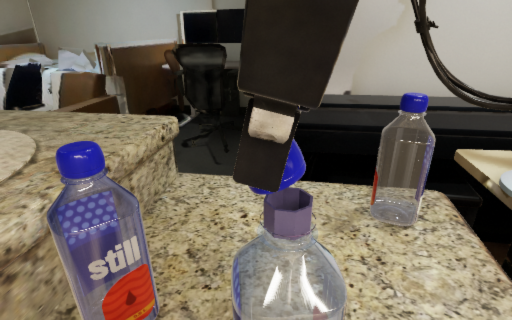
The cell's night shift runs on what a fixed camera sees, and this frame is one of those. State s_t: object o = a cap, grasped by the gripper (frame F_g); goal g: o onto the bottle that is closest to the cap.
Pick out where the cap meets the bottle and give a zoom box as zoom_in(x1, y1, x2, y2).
zoom_in(230, 130, 340, 240)
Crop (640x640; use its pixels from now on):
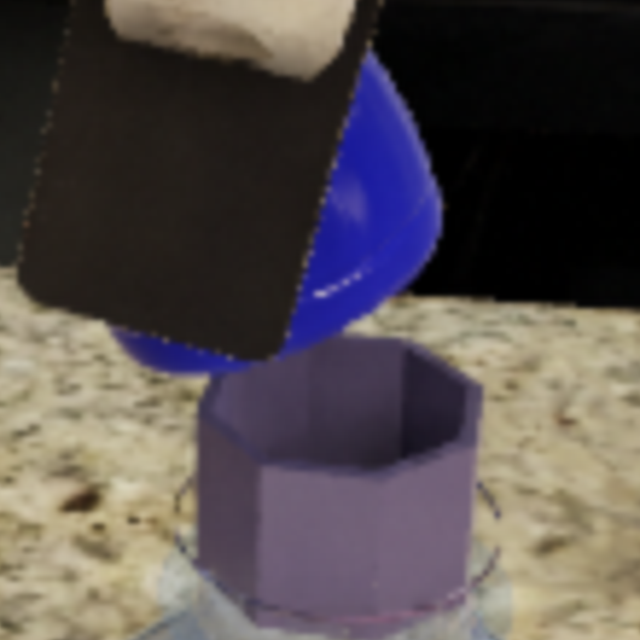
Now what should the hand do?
Tilt the cap's tail end 23.7 degrees to the right and 2.6 degrees toward the viewer, pivoting on its leading end. Move the cap 5.3 mm to the right and 2.2 mm toward the viewer. Then guide it straight on.
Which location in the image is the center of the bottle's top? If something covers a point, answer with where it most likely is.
(340, 398)
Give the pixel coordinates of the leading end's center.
(283, 284)
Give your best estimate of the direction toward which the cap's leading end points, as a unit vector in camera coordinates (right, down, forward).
[0.41, 0.86, 0.29]
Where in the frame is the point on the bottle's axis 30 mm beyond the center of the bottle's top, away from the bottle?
(350, 85)
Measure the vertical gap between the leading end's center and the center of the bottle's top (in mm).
10.2 mm
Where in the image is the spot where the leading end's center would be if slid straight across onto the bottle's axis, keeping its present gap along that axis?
(343, 297)
